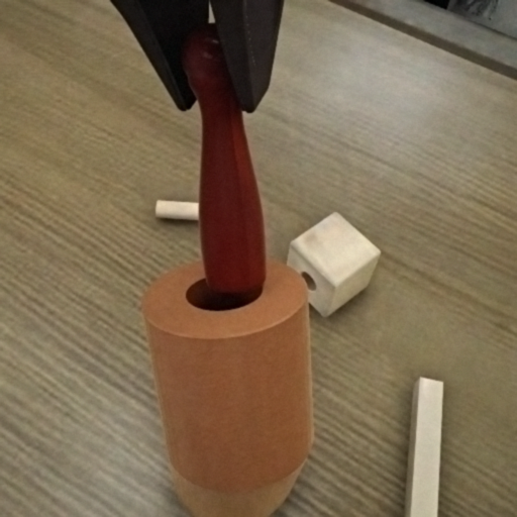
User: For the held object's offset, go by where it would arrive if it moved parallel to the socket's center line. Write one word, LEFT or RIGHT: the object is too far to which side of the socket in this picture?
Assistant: RIGHT

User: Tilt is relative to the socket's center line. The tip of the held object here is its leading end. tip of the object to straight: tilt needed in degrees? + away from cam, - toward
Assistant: +3°

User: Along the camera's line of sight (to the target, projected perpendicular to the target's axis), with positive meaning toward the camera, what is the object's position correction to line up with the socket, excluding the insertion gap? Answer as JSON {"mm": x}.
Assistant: {"mm": 2.8}
